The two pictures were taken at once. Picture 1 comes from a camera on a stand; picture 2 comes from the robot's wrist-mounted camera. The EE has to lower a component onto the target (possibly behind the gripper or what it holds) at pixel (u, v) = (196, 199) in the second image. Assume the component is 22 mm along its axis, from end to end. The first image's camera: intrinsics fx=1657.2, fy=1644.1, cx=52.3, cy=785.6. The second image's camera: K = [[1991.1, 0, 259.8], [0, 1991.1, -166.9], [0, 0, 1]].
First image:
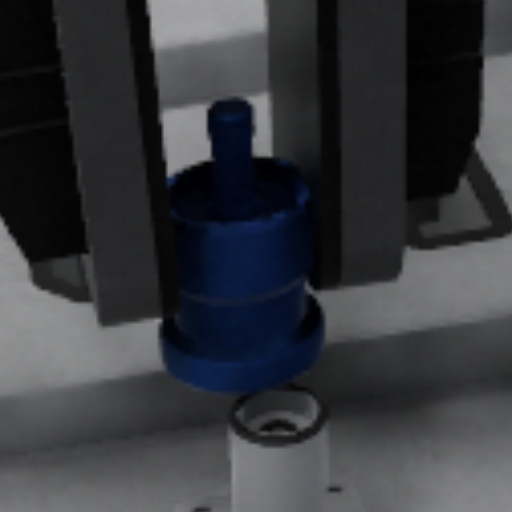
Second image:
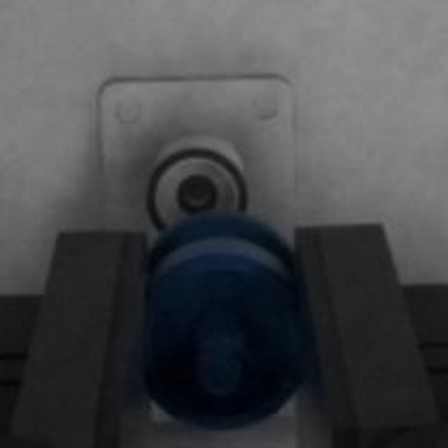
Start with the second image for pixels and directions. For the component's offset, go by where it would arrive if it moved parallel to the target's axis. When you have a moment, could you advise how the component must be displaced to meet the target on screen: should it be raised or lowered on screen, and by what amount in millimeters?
Raised, 7.6 mm
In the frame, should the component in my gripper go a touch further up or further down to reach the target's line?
up
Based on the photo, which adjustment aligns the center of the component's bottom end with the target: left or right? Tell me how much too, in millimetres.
Left, 1.8 mm
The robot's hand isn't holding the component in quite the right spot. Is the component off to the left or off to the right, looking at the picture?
It's off to the right.
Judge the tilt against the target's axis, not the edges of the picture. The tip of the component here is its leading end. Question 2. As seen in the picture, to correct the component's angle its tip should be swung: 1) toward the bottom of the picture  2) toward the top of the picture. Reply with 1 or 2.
1
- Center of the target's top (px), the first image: (278, 410)
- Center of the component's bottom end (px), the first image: (242, 352)
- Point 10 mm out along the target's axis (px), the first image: (276, 310)
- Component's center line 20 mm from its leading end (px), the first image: (231, 133)
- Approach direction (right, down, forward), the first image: [0.12, 0.64, 0.76]
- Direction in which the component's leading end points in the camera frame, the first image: [0.12, 0.69, 0.71]
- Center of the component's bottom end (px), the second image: (218, 294)
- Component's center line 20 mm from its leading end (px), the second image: (220, 361)
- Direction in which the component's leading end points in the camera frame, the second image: [-0.03, -0.01, 1.00]
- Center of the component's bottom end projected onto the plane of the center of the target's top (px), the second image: (218, 292)
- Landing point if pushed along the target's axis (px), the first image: (243, 362)
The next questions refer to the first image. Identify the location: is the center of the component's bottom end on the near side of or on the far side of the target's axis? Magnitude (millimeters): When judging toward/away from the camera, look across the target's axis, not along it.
Far side, 7.3 mm
